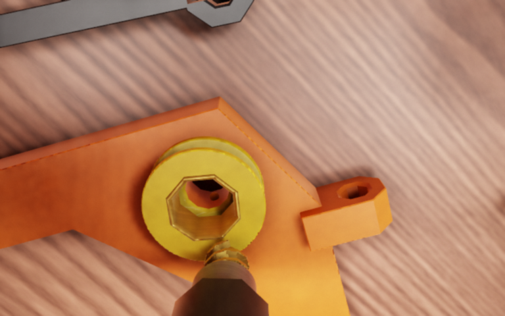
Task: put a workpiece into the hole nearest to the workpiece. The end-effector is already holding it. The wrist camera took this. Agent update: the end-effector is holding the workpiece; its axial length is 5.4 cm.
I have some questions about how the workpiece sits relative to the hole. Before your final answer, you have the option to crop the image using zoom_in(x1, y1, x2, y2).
zoom_in(100, 66, 350, 316)
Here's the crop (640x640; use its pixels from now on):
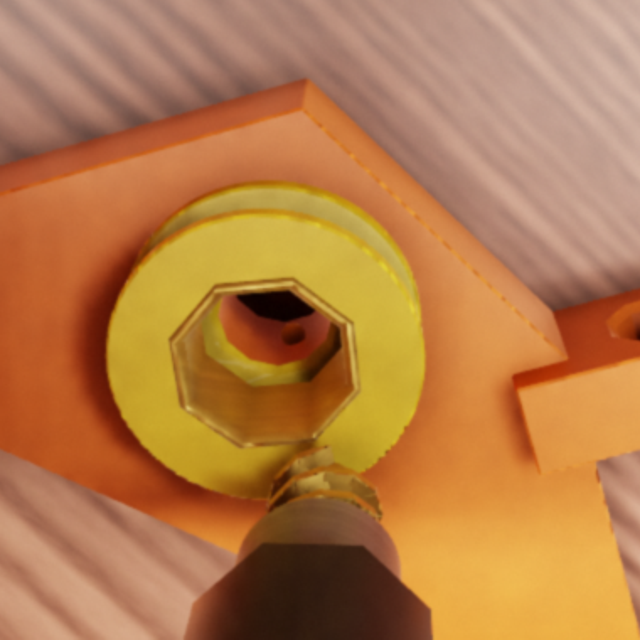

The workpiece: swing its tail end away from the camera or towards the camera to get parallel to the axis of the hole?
away

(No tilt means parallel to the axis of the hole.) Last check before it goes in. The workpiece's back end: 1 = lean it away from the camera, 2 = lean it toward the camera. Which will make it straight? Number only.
1

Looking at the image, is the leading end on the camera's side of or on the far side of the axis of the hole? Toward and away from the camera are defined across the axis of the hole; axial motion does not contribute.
far side
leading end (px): x=325, y=493
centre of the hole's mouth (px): x=265, y=366
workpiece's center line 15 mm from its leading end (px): x=318, y=567
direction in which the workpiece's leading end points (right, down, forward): [-0.01, -0.28, 0.96]
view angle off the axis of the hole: 27°
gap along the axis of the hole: 2.0 mm
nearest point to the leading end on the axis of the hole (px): x=264, y=375
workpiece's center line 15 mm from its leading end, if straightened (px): x=321, y=577
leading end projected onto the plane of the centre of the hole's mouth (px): x=326, y=483
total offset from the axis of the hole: 15.7 mm
